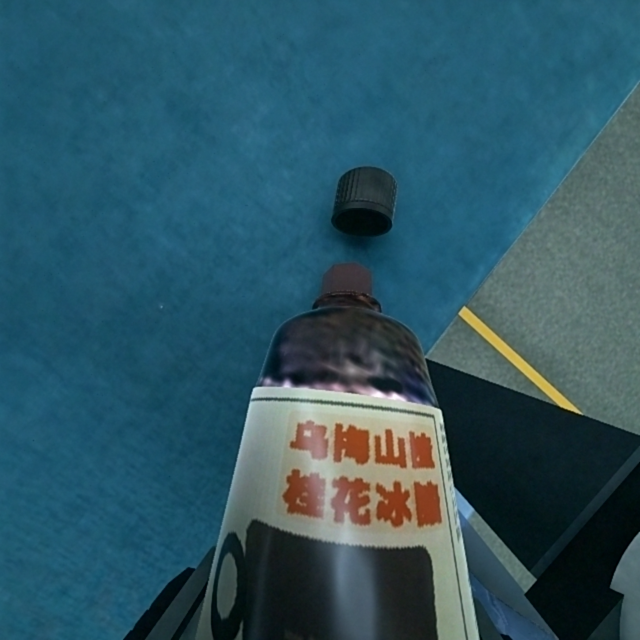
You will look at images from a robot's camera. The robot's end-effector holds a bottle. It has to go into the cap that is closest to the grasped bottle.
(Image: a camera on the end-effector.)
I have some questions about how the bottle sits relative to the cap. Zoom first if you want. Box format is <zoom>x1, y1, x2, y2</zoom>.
<zoom>200, 110, 570, 480</zoom>
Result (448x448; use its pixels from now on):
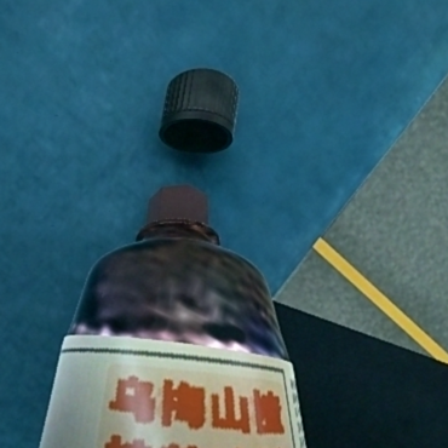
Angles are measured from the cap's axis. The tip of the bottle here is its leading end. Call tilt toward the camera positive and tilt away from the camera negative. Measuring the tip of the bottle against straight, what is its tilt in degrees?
-27°
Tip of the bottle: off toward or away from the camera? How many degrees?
Away, 27°
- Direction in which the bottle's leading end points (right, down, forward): [0.09, -0.88, 0.46]
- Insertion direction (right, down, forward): [0.15, -0.99, 0.00]
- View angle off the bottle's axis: 51 degrees
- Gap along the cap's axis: 29.1 mm
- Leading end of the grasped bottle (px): (178, 205)
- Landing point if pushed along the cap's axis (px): (189, 135)
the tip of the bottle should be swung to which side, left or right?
right
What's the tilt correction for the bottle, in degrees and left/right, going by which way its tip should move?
5° right
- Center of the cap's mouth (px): (195, 138)
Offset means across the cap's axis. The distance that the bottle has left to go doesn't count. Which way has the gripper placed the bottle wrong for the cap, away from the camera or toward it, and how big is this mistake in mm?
Toward the camera, 1.8 mm.
